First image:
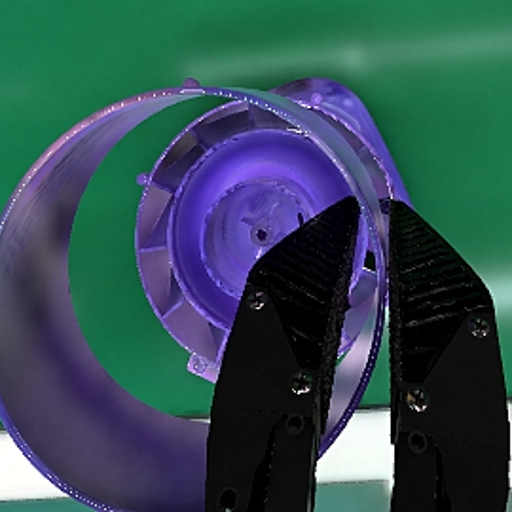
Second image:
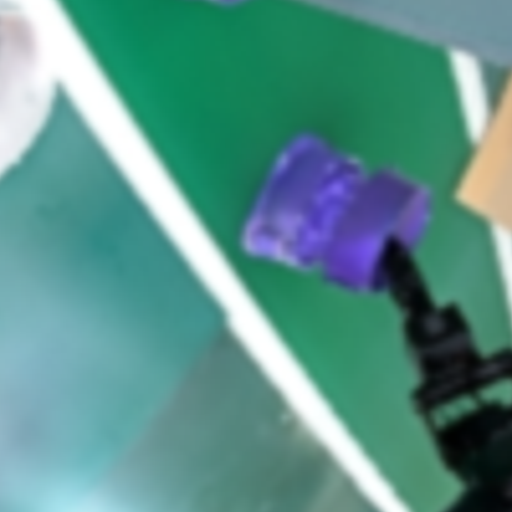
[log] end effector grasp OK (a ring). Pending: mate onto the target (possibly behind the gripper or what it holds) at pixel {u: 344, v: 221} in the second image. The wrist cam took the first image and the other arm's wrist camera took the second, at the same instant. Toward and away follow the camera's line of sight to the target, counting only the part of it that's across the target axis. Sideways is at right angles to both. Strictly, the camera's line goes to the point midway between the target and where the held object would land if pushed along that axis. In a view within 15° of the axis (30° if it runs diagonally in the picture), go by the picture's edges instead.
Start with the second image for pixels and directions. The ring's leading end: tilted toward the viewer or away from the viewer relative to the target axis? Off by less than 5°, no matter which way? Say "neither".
neither
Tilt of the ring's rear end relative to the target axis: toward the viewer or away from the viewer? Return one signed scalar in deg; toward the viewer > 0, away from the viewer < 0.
-4
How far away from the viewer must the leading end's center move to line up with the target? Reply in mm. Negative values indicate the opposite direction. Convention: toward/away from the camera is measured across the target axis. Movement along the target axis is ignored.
7.4
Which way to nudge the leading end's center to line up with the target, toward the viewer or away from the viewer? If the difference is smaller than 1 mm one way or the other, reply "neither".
away
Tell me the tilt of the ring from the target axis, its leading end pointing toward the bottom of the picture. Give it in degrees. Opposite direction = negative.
-1
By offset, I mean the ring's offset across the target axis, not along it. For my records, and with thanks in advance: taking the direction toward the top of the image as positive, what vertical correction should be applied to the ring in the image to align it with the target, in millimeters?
-3.6 mm
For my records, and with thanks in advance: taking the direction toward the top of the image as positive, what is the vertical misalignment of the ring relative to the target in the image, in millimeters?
+3.6 mm
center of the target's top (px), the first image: [256, 239]
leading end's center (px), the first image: [224, 248]
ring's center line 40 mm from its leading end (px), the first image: [192, 279]
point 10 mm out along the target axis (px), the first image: [250, 245]
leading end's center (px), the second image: [358, 223]
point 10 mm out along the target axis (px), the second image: [353, 224]
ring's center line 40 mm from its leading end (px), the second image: [394, 238]
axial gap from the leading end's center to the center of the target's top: 17.1 mm
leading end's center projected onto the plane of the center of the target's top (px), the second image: [344, 217]
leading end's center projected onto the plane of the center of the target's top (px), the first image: [237, 238]
